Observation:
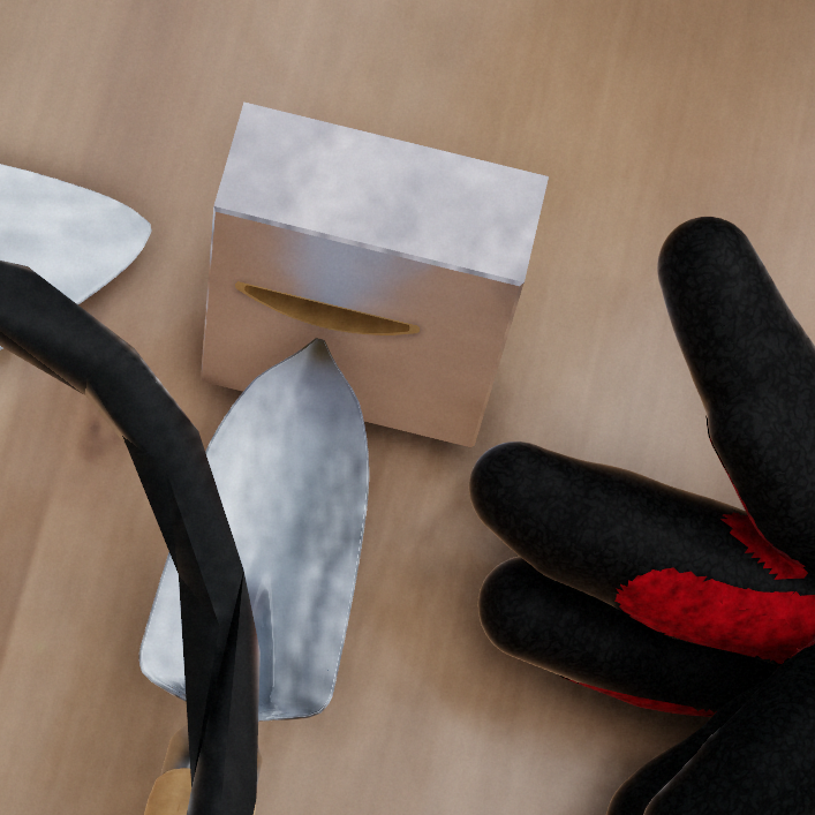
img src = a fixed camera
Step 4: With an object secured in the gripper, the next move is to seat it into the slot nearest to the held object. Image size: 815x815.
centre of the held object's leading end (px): [320, 339]
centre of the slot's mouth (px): [325, 315]
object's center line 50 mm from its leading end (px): [254, 597]
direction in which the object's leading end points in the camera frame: [0.20, -0.84, 0.50]
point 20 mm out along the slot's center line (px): [298, 421]
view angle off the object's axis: 59.0°
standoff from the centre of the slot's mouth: 1.4 mm
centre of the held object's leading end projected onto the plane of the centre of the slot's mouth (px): [322, 332]

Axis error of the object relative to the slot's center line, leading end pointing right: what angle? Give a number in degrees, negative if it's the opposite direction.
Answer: -0.4

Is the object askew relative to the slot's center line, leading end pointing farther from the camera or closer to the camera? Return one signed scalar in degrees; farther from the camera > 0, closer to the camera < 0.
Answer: 5.5

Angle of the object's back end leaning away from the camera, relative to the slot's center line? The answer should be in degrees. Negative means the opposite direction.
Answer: -5.5

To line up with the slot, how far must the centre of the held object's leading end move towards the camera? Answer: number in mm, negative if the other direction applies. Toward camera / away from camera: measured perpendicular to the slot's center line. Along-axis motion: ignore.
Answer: 6.4

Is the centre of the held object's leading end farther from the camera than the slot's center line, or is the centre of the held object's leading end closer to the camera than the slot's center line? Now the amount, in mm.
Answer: farther, 6.4 mm
